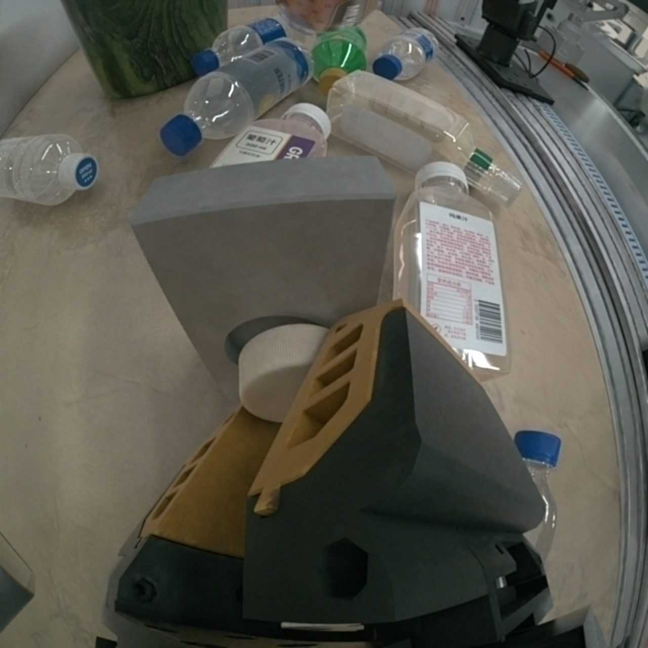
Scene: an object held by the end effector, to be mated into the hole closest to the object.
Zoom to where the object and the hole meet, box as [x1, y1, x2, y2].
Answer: [180, 220, 460, 500]
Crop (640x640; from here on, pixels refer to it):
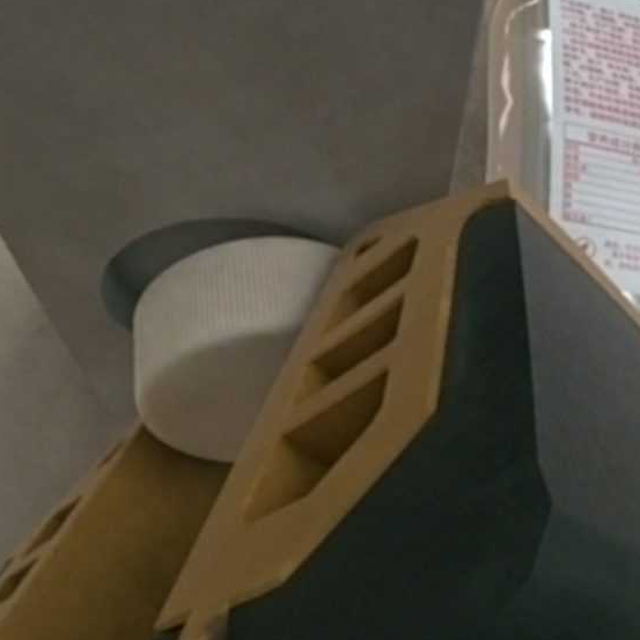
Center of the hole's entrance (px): [227, 297]
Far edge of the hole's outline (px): [231, 356]
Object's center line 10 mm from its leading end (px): [269, 383]
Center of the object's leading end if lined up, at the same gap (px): [227, 323]
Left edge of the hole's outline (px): [102, 299]
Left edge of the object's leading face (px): [135, 332]
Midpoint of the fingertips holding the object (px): [286, 348]
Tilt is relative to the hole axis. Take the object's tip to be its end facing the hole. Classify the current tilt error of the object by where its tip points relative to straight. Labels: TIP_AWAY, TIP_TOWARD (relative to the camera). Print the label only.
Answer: TIP_AWAY
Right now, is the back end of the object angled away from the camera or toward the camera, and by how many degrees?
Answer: Toward the camera, 6.0 degrees
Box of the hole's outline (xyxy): [100, 217, 353, 356]
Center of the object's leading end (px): [261, 324]
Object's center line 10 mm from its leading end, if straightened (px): [264, 387]
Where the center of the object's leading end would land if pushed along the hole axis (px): [260, 297]
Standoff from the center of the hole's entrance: 4 mm
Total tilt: 6.8°
